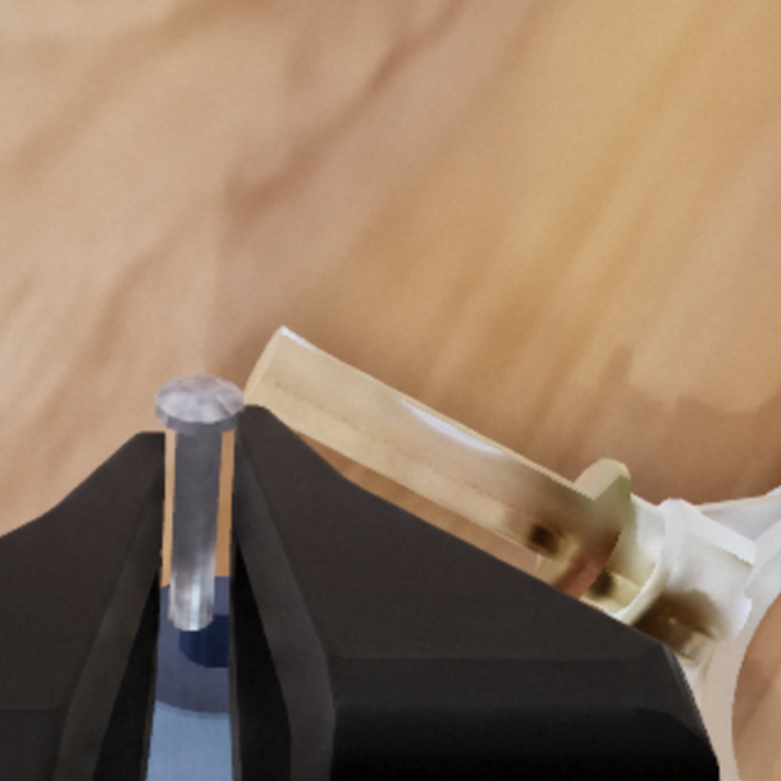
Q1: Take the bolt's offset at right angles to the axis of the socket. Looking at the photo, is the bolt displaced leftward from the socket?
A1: Yes

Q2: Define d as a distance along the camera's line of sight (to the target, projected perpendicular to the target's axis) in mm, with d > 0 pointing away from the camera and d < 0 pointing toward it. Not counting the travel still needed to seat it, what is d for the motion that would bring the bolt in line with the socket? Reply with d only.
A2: 4.7

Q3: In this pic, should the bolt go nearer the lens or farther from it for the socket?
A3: Farther

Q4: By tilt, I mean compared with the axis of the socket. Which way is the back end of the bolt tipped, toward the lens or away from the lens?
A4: Toward the lens

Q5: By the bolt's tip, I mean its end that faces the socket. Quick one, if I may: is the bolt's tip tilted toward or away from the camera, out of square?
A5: Away
